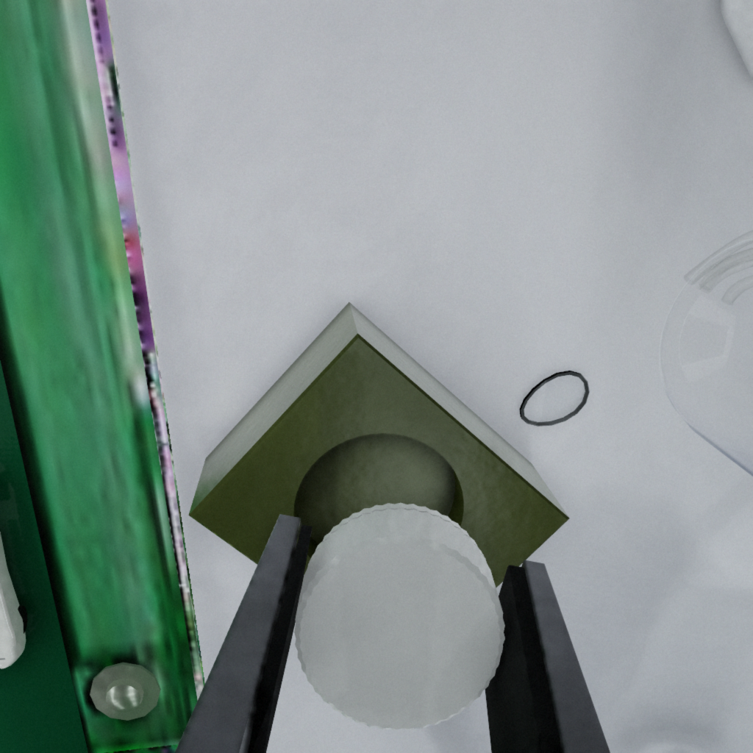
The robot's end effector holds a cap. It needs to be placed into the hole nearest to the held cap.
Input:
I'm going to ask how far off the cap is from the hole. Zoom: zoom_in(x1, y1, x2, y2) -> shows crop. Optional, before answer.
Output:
zoom_in(250, 350, 650, 750)
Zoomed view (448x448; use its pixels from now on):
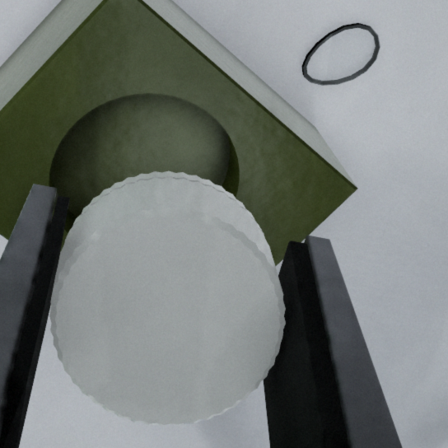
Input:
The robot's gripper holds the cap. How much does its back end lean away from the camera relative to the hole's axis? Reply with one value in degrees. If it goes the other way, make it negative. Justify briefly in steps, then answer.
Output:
Leading end at (165, 270)
10 mm back along its center line: (166, 297)
If it were straight, that would be at (172, 304)
The difference has a component of 8.2 px closer to the camera
At about 4.91 px/mm, that's 8.2 / 4.91 = 1.7 mm
Its back end leans asin(1.7 / 10) = 10° that way, so its leading end points farther from the camera
=> -10
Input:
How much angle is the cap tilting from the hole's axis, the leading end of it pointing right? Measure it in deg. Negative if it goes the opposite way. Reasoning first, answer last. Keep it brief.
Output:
Leading end at (165, 270)
10 mm back along its center line: (166, 297)
If it were straight, that would be at (172, 304)
The difference has a component of 4.1 px left
At about 5.84 px/mm, that's 4.1 / 5.84 = 0.7 mm
Its back end leans asin(0.7 / 10) = 4° that way, so its leading end points right
=> 4
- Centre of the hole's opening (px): (145, 181)
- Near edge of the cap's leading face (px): (146, 171)
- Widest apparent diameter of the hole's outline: 192 px
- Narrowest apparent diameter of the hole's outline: 169 px
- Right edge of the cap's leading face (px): (268, 252)
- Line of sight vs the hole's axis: 29°
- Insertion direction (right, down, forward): [-0.09, -0.31, 0.95]
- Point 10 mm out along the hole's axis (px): (149, 205)
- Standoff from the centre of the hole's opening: 33.6 mm
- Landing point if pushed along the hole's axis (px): (146, 181)
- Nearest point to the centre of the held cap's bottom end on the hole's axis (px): (163, 270)
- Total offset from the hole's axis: 0.4 mm
